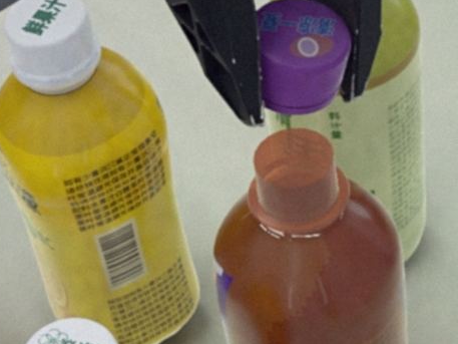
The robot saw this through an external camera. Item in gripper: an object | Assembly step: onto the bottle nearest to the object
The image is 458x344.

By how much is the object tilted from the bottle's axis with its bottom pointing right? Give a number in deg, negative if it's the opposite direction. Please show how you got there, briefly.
Bottom at (288, 77)
10 mm back along its center line: (294, 52)
If it were straight, that would be at (284, 51)
The difference has a component of 9.5 px right
At about 3.61 px/mm, that's 9.5 / 3.61 = 2.6 mm
Its top leans asin(2.6 / 10) = 15° that way, so its bottom points left
=> -15
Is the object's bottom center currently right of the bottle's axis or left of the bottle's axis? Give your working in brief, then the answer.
Bottom at (288, 77), bottle at (293, 157)
Gap along the axis ≈ 29.6 mm
Pushed straight on, it lands at (296, 148)
Its miss has a component of 4.1 px right
Scale that way ≈ 3.37 px/mm
Offset = 4.1 / 3.37 = 1.2 mm
=> Right
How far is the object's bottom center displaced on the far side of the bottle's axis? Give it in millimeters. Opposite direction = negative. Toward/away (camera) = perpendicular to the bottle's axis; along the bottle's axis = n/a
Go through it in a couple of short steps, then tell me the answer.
Bottom at (288, 77), bottle at (293, 157)
Gap along the axis ≈ 29.6 mm
Pushed straight on, it lands at (296, 148)
Its miss has a component of 7.8 px away from the camera
Scale that way ≈ 2.44 px/mm
Offset = 7.8 / 2.44 = 3.2 mm
=> 3.2
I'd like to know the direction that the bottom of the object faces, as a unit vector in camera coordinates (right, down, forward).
[-0.09, 0.59, 0.80]
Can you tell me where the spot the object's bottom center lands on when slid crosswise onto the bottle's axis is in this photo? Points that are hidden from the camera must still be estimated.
(284, 86)
